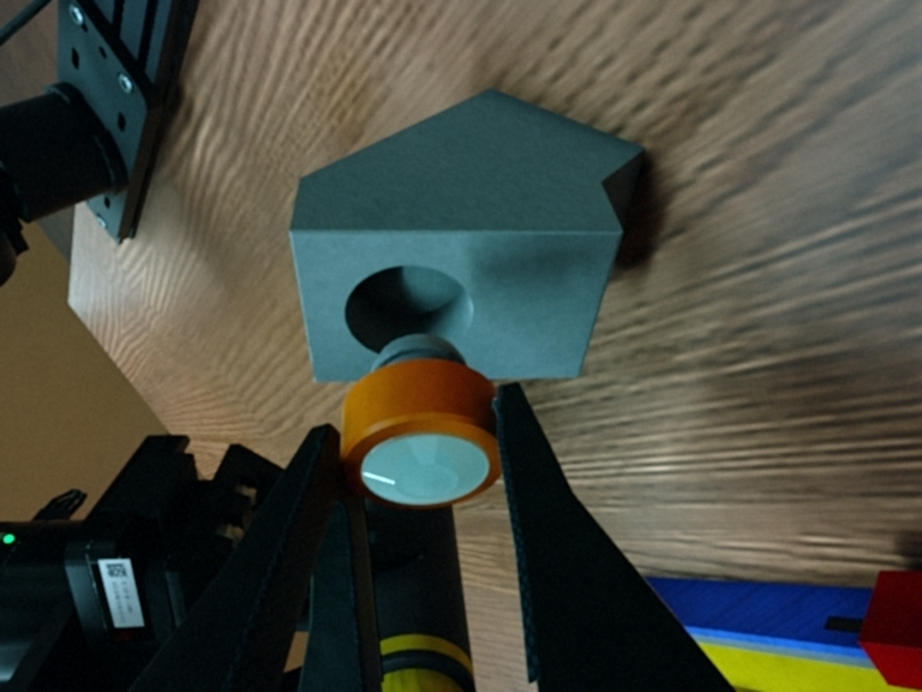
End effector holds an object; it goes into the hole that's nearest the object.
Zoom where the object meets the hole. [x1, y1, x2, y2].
[250, 110, 700, 560]
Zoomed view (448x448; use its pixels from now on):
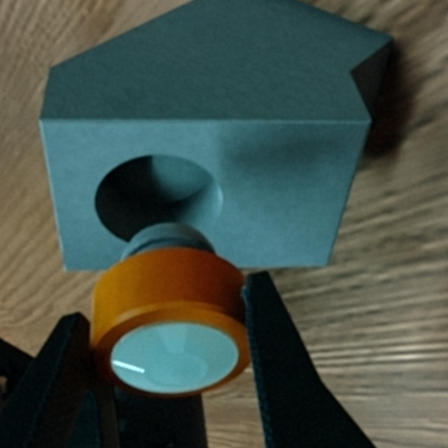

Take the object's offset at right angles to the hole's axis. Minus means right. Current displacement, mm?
-2 mm

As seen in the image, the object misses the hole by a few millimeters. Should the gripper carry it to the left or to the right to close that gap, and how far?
To the left, 2 mm

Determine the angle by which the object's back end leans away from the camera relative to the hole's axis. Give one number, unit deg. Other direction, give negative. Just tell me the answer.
+0.5

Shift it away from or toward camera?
Away

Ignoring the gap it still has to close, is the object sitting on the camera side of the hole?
Yes

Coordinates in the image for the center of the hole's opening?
[158, 204]

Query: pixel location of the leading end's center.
[169, 251]

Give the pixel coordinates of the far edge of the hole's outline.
[160, 248]

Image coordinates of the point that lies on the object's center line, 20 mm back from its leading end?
[173, 326]

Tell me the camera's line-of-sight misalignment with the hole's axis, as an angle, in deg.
42.8

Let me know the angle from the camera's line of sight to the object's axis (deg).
47.7

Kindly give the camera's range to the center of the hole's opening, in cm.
15.8 cm

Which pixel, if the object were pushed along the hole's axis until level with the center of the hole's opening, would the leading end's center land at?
[165, 174]

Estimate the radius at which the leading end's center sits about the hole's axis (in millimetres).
10
